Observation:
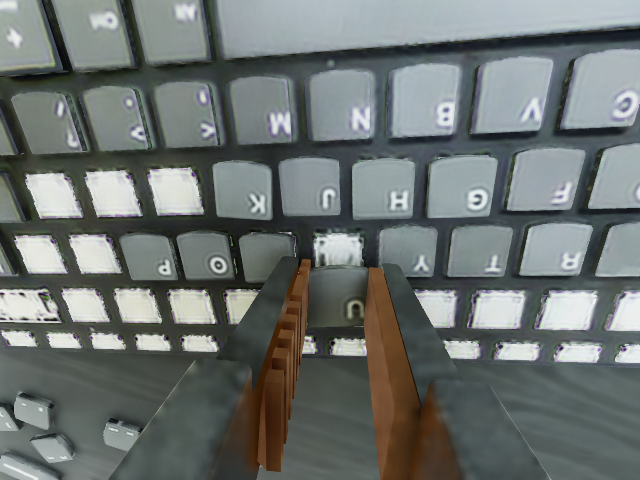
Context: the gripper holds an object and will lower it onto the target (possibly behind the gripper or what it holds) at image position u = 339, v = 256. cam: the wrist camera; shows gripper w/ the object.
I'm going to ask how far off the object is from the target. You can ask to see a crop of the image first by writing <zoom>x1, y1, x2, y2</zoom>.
<zoom>260, 190, 410, 340</zoom>
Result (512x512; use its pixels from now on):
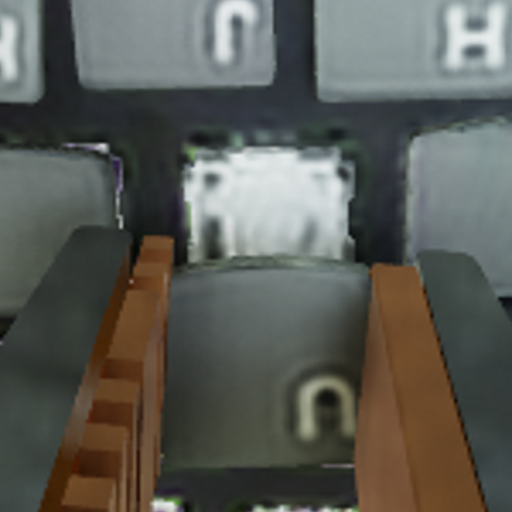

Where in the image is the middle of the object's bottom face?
(265, 356)

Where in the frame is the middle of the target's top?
(269, 228)

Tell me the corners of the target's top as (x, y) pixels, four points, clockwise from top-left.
(181, 154), (354, 151), (354, 299), (191, 299)

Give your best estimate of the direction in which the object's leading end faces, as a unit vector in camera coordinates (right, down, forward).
[0.07, -0.28, 0.96]

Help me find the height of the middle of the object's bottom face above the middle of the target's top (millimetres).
15.0 mm

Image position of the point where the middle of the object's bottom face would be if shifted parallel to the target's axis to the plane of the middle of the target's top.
(272, 259)

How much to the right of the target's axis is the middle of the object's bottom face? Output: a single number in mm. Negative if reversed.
0.4

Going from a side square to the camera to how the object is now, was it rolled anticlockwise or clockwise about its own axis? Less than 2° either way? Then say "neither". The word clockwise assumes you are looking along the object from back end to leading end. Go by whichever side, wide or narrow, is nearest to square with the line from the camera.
anticlockwise

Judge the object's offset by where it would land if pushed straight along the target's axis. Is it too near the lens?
No

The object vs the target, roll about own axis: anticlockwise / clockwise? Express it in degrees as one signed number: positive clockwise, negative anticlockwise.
-1

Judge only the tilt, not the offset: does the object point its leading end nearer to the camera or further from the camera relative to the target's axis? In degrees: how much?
further, 6°

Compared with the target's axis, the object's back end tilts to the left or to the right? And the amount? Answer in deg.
right, 1°

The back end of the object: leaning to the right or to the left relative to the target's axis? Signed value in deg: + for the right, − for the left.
1

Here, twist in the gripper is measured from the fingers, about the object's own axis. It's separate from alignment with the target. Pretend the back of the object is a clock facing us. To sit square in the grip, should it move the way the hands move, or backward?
It should move the way the hands move, 7°.

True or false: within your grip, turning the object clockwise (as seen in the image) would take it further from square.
False

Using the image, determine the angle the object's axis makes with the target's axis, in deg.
6°
